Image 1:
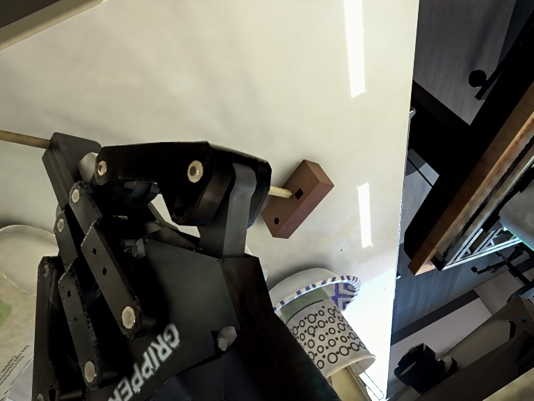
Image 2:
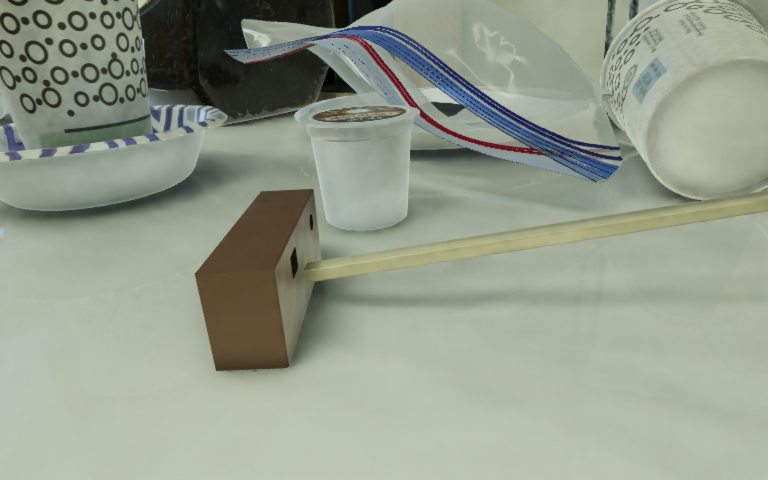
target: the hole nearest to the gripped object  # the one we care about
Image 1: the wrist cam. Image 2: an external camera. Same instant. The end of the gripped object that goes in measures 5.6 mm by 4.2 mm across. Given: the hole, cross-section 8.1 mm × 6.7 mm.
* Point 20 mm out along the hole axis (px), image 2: [365, 259]
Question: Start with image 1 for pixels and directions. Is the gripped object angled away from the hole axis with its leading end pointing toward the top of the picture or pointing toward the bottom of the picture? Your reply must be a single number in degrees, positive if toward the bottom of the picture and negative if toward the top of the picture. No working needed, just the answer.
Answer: 0
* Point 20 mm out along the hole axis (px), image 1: [281, 190]
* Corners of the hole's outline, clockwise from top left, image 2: [295, 245], [298, 267], [293, 279], [290, 257]
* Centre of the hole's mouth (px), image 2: [294, 262]
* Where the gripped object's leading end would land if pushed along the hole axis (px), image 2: [301, 272]
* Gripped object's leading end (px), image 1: [288, 194]
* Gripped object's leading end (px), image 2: [307, 272]
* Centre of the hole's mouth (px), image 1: [298, 193]
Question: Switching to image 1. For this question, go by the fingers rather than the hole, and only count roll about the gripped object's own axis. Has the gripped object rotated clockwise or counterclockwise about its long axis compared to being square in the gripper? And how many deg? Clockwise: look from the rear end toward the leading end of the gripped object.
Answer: 2° clockwise
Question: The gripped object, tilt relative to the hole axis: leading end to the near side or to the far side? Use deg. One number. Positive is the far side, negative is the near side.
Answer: 12
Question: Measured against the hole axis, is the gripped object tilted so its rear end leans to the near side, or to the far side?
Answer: Near side
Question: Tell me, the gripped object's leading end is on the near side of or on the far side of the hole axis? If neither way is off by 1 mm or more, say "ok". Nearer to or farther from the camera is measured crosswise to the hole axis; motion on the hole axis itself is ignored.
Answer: Far side
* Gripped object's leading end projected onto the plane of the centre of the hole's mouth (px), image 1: [290, 194]
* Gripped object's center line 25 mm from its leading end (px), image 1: [271, 190]
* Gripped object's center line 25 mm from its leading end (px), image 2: [388, 259]
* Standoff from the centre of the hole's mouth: 0.0018 m
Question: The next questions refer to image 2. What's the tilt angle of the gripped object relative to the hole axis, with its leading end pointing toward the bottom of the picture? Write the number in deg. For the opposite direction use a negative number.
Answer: 6
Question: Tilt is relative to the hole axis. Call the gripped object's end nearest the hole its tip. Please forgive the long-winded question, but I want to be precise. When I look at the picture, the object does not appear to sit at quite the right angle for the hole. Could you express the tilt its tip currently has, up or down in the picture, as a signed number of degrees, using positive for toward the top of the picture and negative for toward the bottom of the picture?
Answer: -6°
